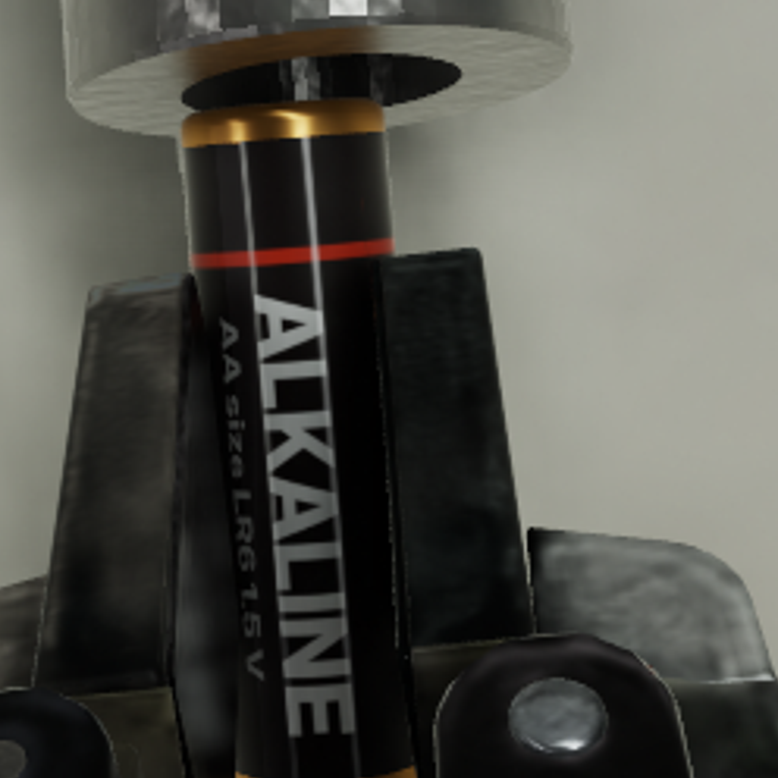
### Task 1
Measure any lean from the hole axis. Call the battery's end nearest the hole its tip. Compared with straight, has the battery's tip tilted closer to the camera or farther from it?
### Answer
Closer to the camera.
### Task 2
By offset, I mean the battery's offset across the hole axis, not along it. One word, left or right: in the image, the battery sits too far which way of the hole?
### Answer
left
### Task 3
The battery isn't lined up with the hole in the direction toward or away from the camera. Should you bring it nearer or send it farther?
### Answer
Farther
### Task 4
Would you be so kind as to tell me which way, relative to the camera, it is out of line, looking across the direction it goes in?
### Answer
Toward the camera
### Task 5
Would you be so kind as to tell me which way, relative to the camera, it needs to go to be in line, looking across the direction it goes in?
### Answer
Away from the camera
